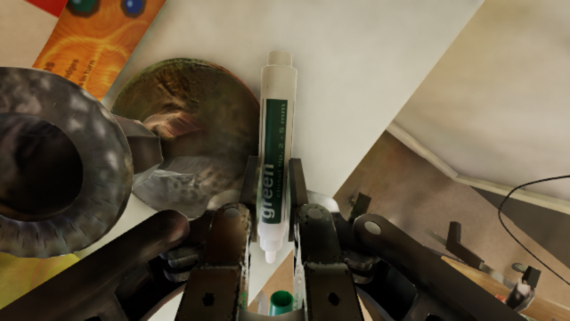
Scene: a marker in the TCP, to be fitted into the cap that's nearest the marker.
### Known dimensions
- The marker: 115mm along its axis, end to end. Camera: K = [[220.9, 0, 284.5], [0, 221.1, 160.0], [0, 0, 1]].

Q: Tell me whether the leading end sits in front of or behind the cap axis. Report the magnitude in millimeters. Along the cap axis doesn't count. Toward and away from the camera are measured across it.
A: In front, 5.7 mm
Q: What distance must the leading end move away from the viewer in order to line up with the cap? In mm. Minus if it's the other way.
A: 5.7
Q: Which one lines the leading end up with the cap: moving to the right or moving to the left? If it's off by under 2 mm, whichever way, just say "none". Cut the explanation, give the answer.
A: Right
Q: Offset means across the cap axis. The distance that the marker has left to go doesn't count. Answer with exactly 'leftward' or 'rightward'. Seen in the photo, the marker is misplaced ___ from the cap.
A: leftward
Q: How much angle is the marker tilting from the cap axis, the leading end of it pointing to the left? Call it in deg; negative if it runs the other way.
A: 1
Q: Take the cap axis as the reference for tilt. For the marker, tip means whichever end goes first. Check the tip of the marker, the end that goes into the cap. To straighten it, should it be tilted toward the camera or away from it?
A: Toward the camera
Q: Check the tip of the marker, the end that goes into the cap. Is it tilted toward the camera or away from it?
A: Away from it
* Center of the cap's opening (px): [282, 298]
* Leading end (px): [270, 263]
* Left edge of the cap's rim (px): [271, 298]
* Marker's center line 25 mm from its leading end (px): [272, 225]
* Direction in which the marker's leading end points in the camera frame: [-0.06, 0.97, 0.24]
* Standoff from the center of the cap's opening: 28.0 mm
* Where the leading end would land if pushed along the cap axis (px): [268, 305]
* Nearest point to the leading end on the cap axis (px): [283, 258]
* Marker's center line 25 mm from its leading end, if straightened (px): [271, 223]
